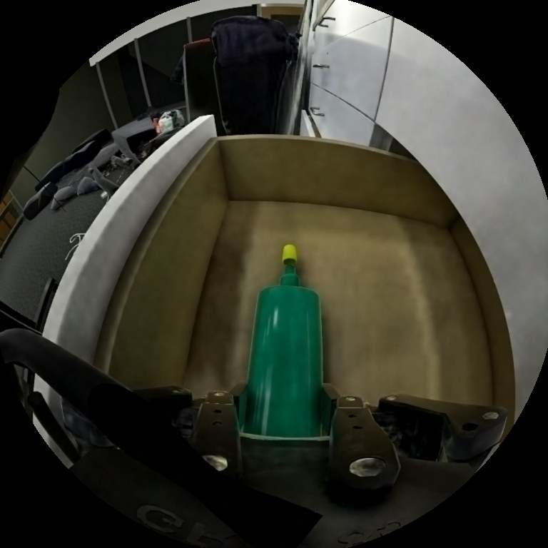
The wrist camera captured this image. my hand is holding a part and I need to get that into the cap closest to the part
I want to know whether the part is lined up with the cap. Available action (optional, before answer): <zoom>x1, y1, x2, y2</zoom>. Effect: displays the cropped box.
<zoom>240, 220, 340, 320</zoom>
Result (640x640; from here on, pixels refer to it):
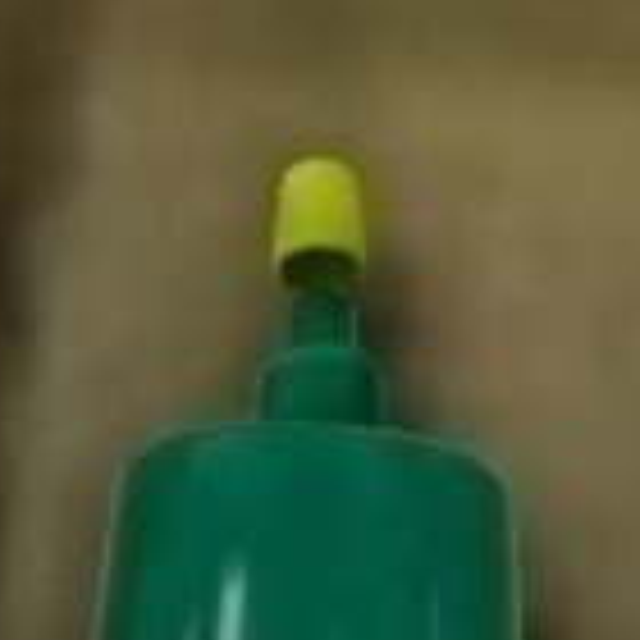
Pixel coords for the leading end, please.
(321, 309)
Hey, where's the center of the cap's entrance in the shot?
(319, 270)
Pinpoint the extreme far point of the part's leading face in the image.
(320, 329)
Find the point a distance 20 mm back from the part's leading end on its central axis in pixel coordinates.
(318, 438)
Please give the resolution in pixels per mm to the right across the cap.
7.9
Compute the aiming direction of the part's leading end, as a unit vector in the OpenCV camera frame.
[0.06, -0.80, 0.60]
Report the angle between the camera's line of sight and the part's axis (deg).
51
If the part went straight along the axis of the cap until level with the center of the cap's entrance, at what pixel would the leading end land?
(321, 295)
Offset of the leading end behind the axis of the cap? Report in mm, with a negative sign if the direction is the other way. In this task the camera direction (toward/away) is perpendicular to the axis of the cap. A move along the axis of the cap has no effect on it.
5.9
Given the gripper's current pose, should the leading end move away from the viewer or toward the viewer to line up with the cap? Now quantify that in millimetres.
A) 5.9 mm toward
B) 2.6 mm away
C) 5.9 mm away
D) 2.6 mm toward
A
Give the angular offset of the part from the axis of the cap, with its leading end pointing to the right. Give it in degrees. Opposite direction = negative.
1
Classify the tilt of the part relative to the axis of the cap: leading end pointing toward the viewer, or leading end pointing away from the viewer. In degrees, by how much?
7 degrees away
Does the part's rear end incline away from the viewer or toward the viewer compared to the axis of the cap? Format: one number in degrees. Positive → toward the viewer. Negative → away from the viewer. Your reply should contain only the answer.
7
